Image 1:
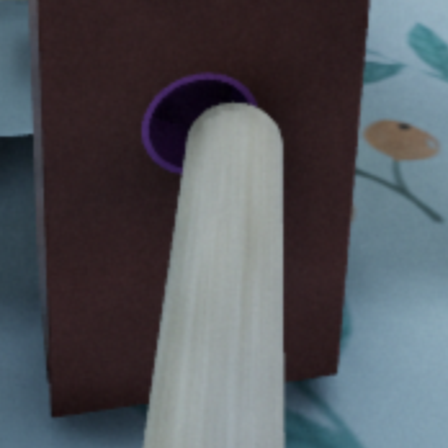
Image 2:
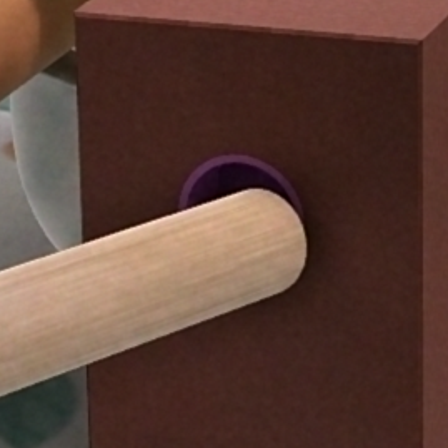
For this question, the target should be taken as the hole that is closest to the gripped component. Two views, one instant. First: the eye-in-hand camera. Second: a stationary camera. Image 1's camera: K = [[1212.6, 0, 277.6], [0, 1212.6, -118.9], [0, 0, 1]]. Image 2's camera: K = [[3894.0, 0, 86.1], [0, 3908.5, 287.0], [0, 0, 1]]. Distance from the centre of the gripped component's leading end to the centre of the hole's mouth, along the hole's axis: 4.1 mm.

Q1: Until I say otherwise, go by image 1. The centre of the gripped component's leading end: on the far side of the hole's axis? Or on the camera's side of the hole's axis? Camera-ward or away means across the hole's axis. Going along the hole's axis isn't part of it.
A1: far side
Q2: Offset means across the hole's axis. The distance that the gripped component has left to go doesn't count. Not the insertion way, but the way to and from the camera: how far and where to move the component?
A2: 3.3 mm closer to the camera
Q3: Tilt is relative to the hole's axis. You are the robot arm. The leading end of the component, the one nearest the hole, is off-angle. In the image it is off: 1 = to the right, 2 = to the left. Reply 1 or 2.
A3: 1
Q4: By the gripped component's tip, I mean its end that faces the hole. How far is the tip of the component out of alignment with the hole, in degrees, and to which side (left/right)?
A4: 11 degrees, right
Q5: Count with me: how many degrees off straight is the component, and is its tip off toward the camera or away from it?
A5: 10 degrees, away from the camera.
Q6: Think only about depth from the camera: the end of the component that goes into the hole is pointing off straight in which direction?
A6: Away from the camera
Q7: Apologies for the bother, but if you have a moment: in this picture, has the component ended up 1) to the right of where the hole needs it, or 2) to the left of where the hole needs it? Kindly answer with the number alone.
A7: 1
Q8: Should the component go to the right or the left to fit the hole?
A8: It should go to the left.
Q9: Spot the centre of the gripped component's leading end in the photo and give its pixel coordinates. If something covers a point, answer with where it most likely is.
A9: [234, 143]
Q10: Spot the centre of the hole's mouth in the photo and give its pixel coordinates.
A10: [200, 125]
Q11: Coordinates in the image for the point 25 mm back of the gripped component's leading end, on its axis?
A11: [229, 222]
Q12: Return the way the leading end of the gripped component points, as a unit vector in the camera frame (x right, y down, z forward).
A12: [0.00, -0.29, 0.96]
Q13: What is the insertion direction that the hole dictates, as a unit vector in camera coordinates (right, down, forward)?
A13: [-0.24, -0.38, 0.89]
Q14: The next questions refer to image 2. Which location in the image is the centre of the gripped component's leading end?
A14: [264, 240]
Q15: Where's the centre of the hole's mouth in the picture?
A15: [241, 218]
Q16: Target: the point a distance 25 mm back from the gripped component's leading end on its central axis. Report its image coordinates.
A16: [175, 272]
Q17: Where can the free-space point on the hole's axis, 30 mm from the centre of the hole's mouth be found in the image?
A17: [175, 281]
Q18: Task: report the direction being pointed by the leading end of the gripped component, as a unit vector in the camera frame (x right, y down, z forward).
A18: [0.58, -0.20, 0.79]
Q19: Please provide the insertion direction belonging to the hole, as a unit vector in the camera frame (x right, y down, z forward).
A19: [0.37, -0.33, 0.87]
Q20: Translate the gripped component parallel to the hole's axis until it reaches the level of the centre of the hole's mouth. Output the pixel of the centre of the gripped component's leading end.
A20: [272, 232]
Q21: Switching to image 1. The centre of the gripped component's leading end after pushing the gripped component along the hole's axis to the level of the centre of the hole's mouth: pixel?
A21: [229, 130]
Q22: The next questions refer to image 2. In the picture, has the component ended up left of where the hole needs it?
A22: No
